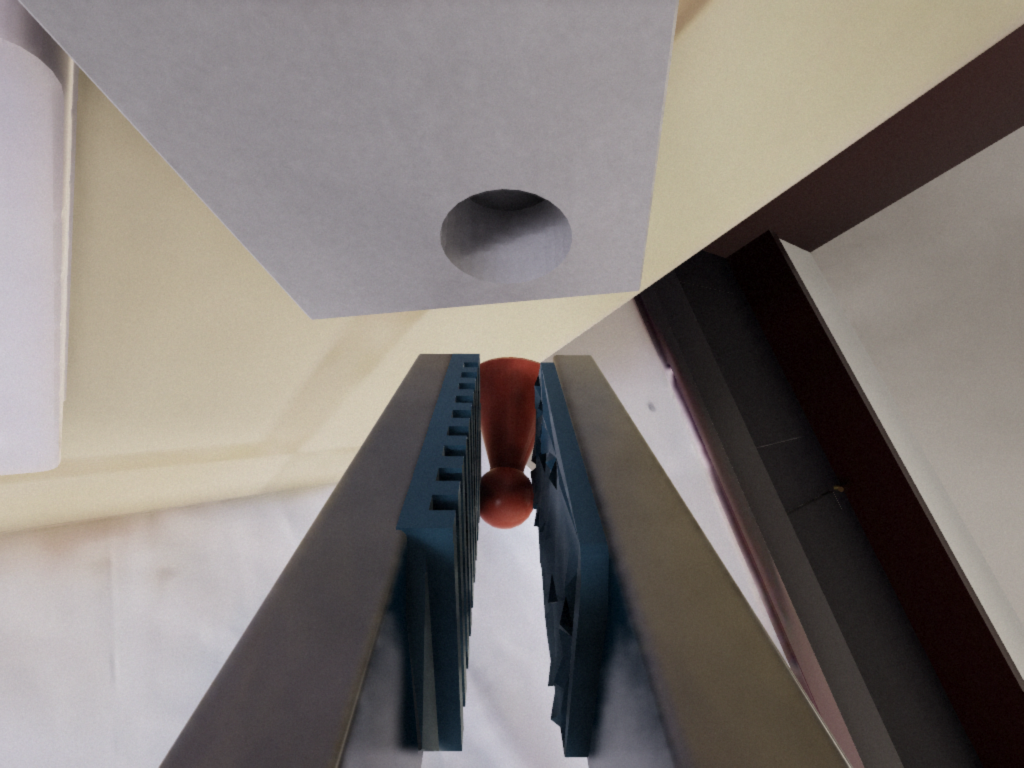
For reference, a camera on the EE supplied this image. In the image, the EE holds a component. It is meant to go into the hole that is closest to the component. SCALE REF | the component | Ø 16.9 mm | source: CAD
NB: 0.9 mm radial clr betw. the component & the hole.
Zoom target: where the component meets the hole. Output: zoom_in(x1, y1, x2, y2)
zoom_in(200, 50, 690, 540)
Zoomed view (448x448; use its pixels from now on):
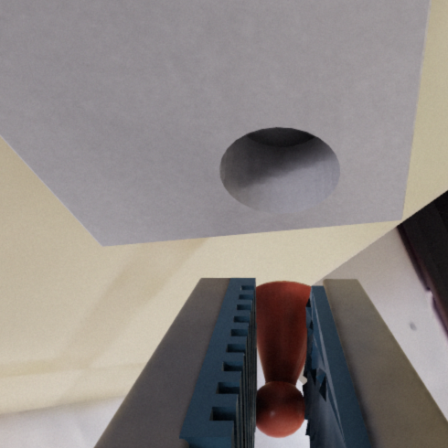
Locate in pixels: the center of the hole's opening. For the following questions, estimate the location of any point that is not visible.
x=279, y=175
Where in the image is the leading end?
x=287, y=302
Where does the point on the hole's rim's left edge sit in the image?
x=219, y=175
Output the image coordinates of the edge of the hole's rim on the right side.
x=340, y=176
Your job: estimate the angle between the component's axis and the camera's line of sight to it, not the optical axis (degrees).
60°
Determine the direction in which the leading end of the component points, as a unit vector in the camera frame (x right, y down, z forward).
[0.07, -0.87, 0.49]
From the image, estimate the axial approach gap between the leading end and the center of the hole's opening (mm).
9.2 mm
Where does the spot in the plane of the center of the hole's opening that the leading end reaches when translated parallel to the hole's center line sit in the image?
x=287, y=262
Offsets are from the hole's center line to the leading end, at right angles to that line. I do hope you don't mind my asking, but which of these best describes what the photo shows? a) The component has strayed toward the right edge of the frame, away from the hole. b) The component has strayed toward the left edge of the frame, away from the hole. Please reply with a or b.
a
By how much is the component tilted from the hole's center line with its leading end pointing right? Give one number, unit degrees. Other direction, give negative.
+4
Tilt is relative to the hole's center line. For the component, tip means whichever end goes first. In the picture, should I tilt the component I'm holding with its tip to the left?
Yes
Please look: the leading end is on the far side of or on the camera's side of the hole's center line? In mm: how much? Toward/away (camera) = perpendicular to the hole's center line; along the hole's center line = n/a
far side, 25.5 mm
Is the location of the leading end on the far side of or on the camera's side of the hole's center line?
far side
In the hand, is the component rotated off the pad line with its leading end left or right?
right
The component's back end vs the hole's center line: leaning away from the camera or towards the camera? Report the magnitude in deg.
towards, 3°
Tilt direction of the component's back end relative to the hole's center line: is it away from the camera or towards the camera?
towards
